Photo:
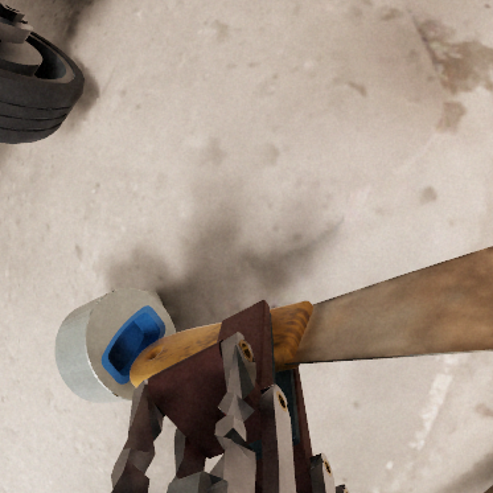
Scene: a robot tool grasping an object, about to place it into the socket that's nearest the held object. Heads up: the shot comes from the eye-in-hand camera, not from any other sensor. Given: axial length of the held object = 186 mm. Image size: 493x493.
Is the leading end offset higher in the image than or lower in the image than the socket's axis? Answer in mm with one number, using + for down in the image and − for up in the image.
14.8
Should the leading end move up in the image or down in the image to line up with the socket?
up
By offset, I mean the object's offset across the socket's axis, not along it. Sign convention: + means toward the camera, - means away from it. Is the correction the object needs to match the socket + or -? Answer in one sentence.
The correction is -.
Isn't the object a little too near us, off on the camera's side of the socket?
Yes
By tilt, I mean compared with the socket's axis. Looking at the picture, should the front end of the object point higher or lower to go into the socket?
higher
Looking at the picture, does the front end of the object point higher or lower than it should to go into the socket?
lower
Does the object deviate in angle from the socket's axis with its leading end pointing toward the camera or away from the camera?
toward
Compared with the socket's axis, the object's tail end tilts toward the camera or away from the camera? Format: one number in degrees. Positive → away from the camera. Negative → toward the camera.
2.9
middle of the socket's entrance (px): (135, 343)
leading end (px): (143, 369)
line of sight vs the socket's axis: 35.7°
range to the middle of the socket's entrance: 23.2 cm
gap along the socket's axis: 6.9 mm
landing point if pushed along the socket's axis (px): (136, 370)
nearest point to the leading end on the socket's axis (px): (142, 341)
